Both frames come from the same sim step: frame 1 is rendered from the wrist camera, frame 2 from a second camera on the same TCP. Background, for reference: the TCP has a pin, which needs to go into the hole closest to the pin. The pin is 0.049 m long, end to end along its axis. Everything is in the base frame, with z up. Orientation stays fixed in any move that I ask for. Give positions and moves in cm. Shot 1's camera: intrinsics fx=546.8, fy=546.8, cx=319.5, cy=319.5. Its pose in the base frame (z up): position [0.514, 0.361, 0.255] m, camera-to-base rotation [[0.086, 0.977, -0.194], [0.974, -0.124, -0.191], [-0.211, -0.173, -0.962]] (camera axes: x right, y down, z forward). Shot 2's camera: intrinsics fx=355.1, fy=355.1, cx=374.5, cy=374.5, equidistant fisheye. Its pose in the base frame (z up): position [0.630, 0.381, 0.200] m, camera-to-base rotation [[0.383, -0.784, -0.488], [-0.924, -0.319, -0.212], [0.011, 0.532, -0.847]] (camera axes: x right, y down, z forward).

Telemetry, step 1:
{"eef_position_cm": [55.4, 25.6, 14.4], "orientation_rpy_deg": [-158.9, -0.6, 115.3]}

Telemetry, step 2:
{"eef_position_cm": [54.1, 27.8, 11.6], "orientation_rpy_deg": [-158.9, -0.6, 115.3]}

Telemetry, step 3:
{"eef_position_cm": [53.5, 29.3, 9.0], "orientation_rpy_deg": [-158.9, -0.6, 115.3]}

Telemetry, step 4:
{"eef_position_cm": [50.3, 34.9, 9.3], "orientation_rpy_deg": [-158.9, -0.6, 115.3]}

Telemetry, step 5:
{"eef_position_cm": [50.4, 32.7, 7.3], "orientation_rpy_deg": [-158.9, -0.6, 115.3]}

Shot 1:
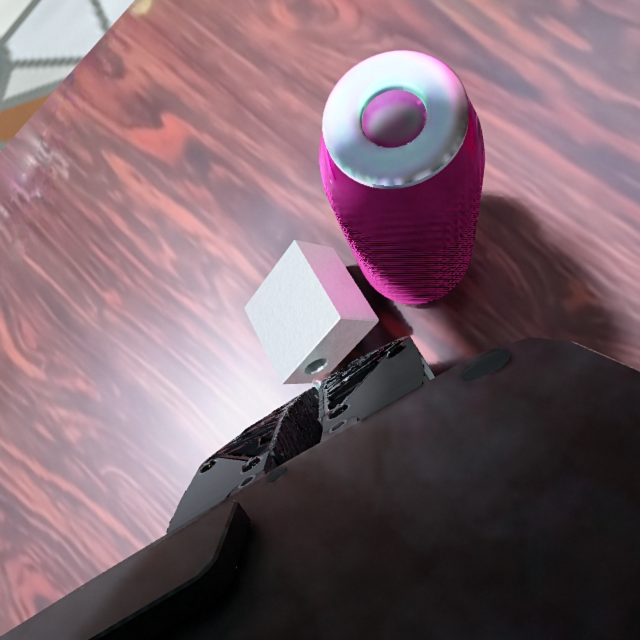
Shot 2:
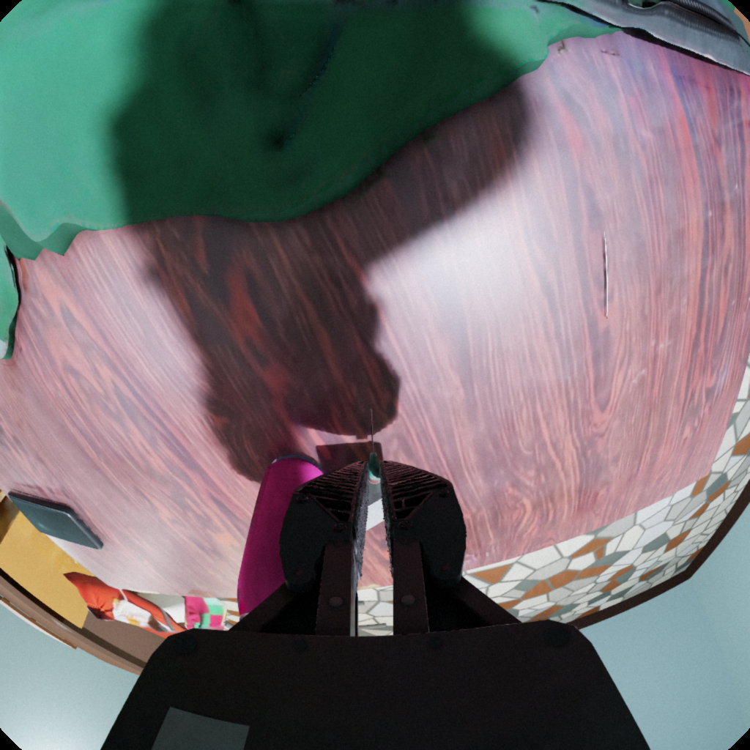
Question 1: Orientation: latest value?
[-158.9, -0.6, 115.3]
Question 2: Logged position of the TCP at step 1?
[55.4, 25.6, 14.4]
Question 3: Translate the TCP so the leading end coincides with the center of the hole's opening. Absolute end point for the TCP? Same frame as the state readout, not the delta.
[50.1, 32.6, 7.5]
